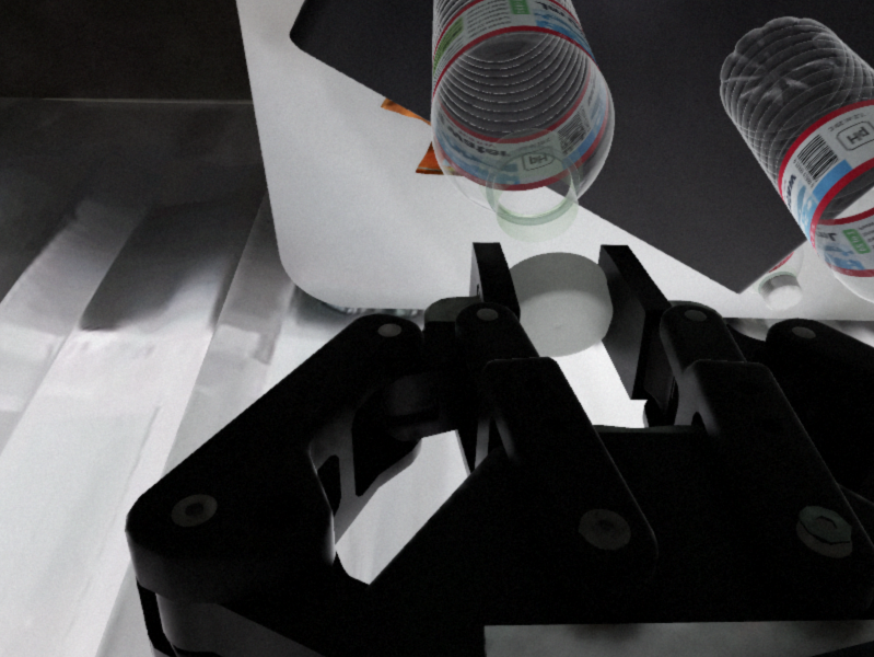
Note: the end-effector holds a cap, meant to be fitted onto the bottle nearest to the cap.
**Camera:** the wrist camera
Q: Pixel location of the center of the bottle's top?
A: [532, 188]
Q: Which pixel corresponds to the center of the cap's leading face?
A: [551, 291]
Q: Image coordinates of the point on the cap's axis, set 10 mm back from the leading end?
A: [556, 322]
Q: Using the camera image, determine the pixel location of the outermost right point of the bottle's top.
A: [580, 180]
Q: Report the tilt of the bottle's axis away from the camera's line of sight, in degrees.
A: 35
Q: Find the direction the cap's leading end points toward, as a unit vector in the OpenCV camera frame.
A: [-0.04, -0.71, 0.70]
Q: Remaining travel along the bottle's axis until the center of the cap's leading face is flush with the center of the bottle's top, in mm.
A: 45 mm
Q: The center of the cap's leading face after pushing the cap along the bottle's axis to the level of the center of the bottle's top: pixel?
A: [533, 188]
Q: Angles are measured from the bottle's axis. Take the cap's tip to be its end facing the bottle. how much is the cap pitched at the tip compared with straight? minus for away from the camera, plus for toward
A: +6°
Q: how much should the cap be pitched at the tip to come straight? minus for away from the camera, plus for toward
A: -6°
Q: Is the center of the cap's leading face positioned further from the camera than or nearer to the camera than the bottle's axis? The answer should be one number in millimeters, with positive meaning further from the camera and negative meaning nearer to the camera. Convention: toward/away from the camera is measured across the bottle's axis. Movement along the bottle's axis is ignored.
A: 0
